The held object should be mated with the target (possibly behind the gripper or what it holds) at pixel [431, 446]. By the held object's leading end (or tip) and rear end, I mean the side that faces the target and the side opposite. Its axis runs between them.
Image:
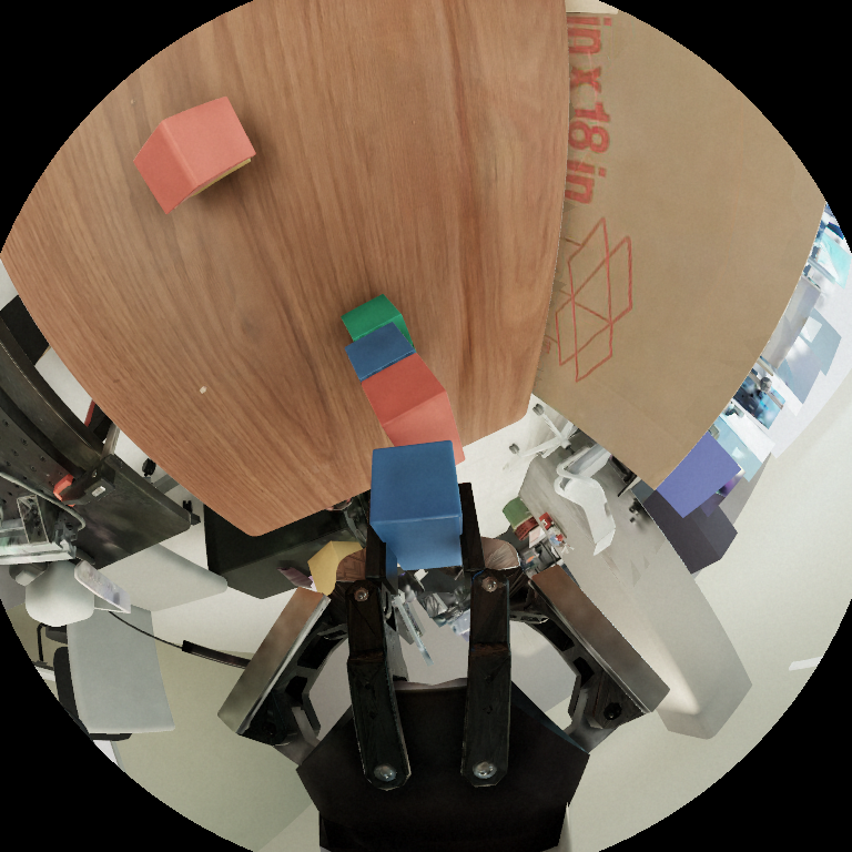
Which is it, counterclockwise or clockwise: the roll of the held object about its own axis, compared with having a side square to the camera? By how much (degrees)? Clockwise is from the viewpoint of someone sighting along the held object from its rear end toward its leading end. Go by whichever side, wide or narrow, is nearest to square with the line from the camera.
5° counterclockwise
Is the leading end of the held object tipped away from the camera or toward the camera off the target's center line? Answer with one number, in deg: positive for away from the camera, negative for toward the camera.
+6
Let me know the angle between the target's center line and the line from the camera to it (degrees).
58
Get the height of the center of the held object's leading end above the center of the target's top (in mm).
16
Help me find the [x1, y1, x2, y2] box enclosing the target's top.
[381, 390, 466, 486]
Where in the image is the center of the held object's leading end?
x=421, y=484
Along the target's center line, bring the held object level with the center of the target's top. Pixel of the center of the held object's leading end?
x=406, y=457
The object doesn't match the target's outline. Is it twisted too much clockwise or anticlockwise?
clockwise
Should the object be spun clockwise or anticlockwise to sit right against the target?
anticlockwise
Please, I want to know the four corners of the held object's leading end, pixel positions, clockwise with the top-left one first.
x=371, y=447, x=451, y=438, x=456, y=509, x=401, y=515
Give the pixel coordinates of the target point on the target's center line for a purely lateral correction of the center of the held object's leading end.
x=447, y=473
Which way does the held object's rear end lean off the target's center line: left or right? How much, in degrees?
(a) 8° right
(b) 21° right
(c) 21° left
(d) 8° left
c
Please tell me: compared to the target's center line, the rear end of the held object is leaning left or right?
left
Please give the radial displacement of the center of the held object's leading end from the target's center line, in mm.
13
